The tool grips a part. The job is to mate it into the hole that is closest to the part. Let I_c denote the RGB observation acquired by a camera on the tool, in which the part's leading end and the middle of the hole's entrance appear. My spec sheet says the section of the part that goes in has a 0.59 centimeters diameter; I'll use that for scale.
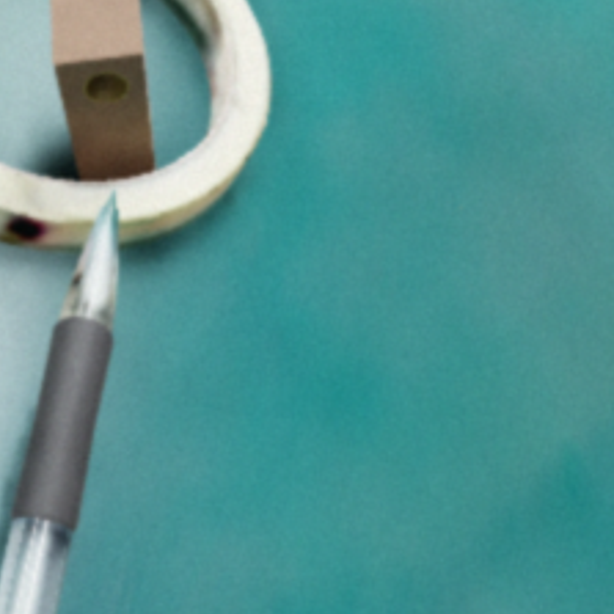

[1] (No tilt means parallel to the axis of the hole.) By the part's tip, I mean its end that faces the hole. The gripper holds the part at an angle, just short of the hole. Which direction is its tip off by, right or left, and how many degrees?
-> Right, 13.1 degrees

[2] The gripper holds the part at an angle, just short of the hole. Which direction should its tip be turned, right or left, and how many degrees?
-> Left, 13.1 degrees

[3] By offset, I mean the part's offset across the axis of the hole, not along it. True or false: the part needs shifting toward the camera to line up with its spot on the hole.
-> False

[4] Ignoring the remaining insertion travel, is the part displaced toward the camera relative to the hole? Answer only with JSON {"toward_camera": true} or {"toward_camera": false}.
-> {"toward_camera": true}
